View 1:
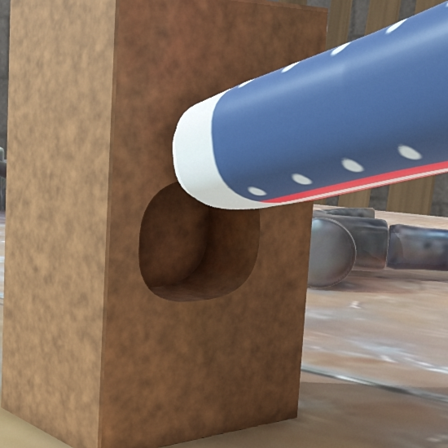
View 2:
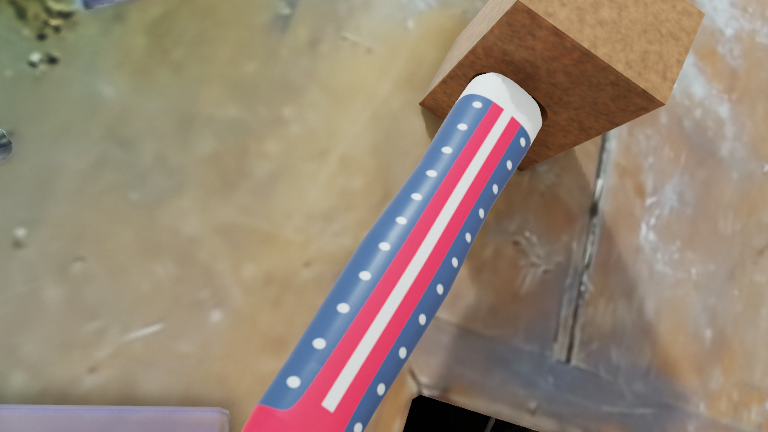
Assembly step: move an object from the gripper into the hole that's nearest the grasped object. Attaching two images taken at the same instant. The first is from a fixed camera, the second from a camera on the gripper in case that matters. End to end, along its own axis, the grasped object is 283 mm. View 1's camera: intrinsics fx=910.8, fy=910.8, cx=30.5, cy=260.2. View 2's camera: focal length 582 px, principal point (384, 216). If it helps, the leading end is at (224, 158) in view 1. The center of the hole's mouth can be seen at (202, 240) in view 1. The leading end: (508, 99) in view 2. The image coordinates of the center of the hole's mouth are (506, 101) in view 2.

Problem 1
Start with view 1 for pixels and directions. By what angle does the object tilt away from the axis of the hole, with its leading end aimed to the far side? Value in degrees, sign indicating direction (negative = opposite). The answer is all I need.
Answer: 9
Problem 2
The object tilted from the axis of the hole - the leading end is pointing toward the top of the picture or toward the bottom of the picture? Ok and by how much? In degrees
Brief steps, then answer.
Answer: Leading end at (224, 158)
30 mm back along its center line: (329, 127)
If it were straight, that would be at (345, 167)
The difference has a component of 37.3 px toward the top of the picture
At about 5.8 px/mm, that's 37.3 / 5.8 = 6.4 mm
Its rear end leans asin(6.4 / 30) = 12° that way, so its leading end points toward the bottom of the picture
=> 12° down
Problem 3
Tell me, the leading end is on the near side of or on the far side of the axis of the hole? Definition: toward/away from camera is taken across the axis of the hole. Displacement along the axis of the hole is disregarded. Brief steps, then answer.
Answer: View 1: leading end at (224, 158), hole at (202, 240)
View 2: leading end at (508, 99), hole at (506, 101)
Let g be the gap along the axis, d the offset away from view 1's camera, and s the offset downward in view 1
s ≈ -17.5 mm
In view 1 it looks 1.2 mm out along the axis: 0.69 g + 0.72 d + 0.05 s = 1.2
In view 2 it looks 0.3 mm across the axis (right is positive): 0.93 d - 0.37 s = 0.3
Solving: g = 9.9 mm, d = -6.6 mm
=> near side
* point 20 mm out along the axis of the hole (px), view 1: (270, 252)
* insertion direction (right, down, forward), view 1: [-0.53, -0.15, 0.84]
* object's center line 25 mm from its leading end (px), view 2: (480, 142)
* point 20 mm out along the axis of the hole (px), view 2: (485, 140)
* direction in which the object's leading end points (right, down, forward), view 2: [0.50, -0.71, 0.50]
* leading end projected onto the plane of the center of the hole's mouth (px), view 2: (519, 78)
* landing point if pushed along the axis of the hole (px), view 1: (191, 156)
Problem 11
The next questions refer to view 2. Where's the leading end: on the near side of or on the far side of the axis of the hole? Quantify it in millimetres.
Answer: 18.7 mm to the near side
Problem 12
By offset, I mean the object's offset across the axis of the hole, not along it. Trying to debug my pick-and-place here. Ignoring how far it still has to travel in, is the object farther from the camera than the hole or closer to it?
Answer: Closer
